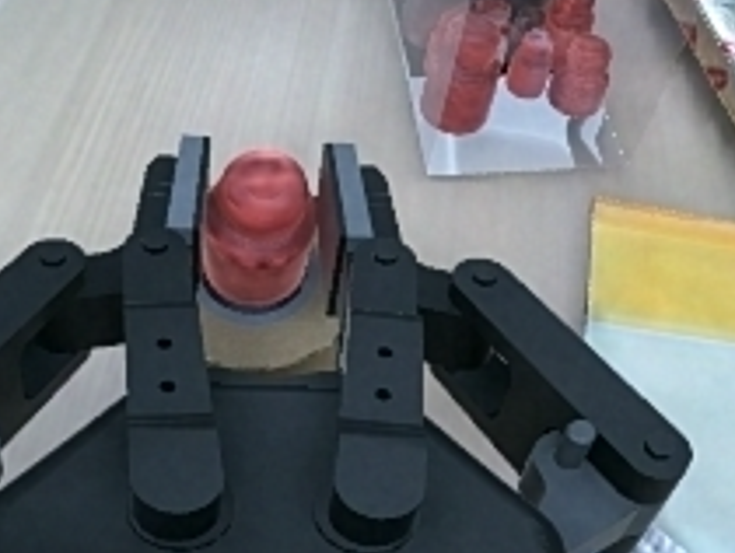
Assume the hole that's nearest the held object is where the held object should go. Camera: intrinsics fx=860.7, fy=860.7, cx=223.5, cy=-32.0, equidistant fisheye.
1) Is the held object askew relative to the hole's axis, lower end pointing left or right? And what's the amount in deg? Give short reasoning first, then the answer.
Lower end at [254, 258]
50 mm back along its center line: [264, 186]
If it were straight, that would be at [261, 148]
The difference has a component of 5.0 px right
At about 4.32 px/mm, that's 5.0 / 4.32 = 1.2 mm
Its upper end leans asin(1.2 / 50) = 1° that way, so its lower end points left
Answer: 1 degree left
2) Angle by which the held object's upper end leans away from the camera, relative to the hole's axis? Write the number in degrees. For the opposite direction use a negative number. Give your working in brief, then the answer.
Lower end at [254, 258]
50 mm back along its center line: [264, 186]
If it were straight, that would be at [261, 148]
The difference has a component of 34.9 px closer to the camera
At about 3.41 px/mm, that's 34.9 / 3.41 = 10.2 mm
Its upper end leans asin(10.2 / 50) = 12° that way, so its lower end points farther from the camera
Answer: -12
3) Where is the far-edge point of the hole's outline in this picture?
[255, 223]
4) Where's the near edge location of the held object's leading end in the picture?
[251, 307]
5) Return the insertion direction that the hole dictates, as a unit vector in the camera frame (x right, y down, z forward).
[0.00, 0.77, 0.64]
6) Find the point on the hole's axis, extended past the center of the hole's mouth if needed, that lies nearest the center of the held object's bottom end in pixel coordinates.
[253, 257]
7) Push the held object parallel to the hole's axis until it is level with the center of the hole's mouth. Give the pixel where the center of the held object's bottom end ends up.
[254, 268]
